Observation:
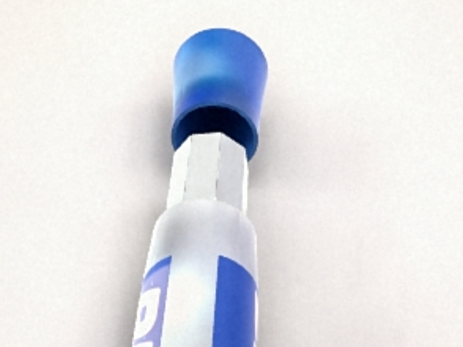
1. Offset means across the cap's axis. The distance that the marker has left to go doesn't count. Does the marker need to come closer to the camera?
No.
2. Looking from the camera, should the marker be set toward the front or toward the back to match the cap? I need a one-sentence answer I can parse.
It should be set toward the back.
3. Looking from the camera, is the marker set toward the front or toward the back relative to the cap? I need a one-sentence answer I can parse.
It is set toward the front.
